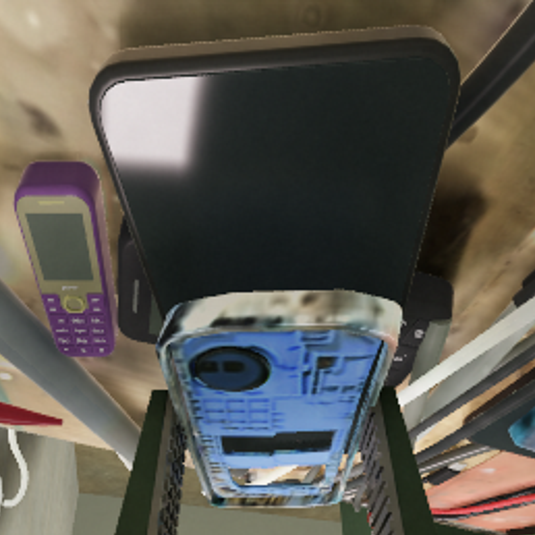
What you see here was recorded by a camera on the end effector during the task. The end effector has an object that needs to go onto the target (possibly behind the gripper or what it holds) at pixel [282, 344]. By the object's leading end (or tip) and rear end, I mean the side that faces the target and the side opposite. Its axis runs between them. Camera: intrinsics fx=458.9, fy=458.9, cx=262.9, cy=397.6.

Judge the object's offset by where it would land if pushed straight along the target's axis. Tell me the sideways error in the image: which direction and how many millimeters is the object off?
Left, 1.6 mm

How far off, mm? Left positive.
1.6 mm

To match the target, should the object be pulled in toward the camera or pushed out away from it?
Pulled in

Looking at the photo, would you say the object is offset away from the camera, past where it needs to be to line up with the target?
Yes

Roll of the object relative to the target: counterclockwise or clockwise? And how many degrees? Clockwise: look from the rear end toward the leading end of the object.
2 deg clockwise

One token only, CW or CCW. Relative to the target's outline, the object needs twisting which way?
CCW

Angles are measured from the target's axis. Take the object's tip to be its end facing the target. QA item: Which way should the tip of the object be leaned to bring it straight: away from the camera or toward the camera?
The tip should be leaned 4° away from the camera.

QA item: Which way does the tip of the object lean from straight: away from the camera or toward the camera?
The tip leans 4° toward the camera.

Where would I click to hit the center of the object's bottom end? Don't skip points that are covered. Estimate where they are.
[279, 423]

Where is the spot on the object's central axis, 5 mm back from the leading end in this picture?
[279, 436]

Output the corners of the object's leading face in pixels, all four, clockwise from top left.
[148, 292], [411, 288], [342, 487], [214, 488]

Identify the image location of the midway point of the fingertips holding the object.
[272, 407]

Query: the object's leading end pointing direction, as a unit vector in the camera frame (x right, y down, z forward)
[0.00, -0.86, 0.51]

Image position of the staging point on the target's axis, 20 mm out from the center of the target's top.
[283, 393]

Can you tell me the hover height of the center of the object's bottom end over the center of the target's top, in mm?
19.7

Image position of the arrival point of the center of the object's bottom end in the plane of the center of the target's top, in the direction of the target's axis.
[279, 377]

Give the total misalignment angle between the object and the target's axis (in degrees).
4
